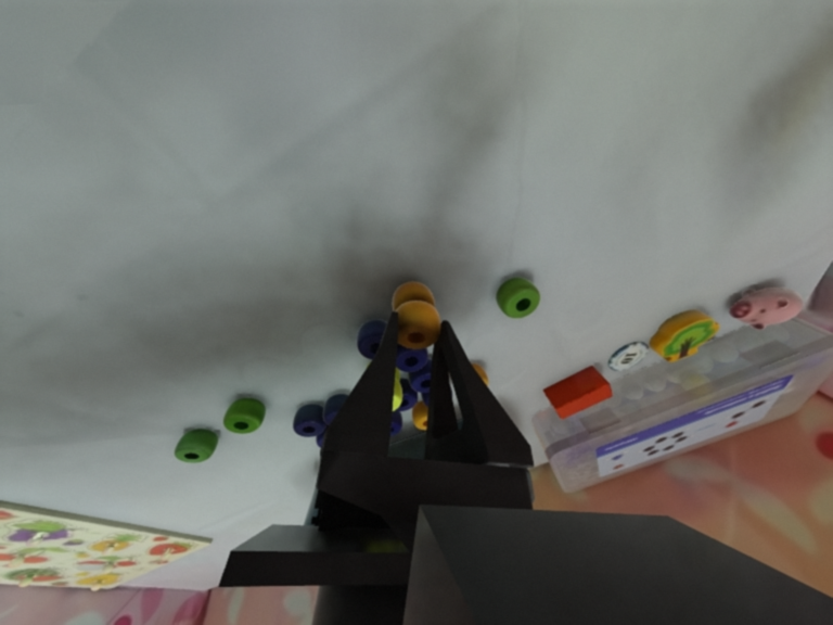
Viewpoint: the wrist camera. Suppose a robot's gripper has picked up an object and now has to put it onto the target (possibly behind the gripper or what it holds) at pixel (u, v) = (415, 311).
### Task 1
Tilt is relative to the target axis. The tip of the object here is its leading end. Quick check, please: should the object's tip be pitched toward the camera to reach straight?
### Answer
No
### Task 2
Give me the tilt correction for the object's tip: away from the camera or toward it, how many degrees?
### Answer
Away from the camera, 11°
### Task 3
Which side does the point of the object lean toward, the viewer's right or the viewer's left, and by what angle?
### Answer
The viewer's right, 12°
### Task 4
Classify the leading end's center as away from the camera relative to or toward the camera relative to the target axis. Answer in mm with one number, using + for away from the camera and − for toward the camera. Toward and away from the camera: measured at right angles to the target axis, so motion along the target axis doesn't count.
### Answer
-4.4
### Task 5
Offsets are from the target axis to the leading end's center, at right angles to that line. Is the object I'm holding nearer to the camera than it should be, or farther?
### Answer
It's nearer than it should be.
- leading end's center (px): (416,313)
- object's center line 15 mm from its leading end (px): (416,333)
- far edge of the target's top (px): (419,325)
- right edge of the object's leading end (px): (437,311)
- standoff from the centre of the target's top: 8.3 mm
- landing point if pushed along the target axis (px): (414,306)
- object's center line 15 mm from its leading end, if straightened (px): (420,328)
